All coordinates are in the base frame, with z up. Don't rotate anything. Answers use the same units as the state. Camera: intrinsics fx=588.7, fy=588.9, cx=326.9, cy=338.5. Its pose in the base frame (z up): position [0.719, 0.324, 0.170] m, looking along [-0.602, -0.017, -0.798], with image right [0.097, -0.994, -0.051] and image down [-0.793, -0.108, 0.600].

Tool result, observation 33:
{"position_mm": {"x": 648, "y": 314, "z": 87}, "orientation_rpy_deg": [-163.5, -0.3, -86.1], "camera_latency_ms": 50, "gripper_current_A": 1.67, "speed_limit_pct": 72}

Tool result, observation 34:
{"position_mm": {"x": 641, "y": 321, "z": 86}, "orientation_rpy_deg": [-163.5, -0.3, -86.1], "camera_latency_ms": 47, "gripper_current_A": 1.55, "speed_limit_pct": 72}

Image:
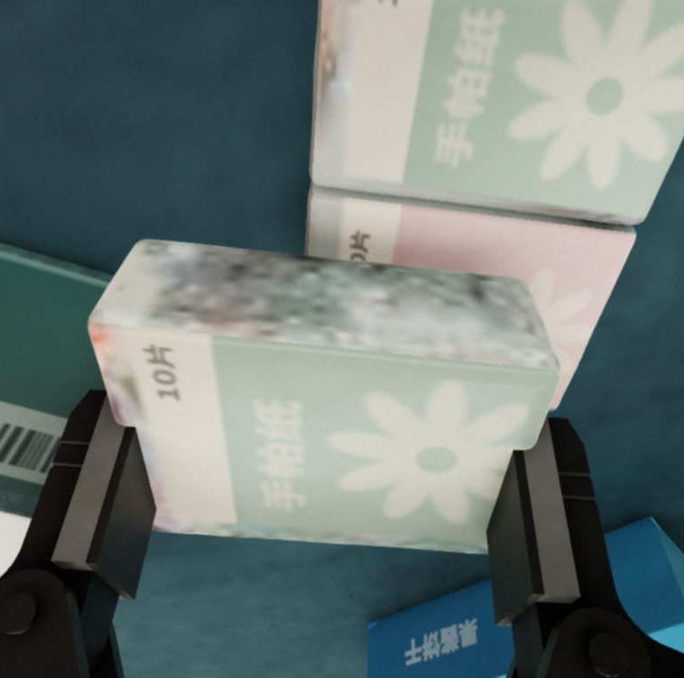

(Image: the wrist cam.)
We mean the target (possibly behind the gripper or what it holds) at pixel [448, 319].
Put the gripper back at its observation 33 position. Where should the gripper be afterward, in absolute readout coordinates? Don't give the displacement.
{"x": 648, "y": 314, "z": 87}
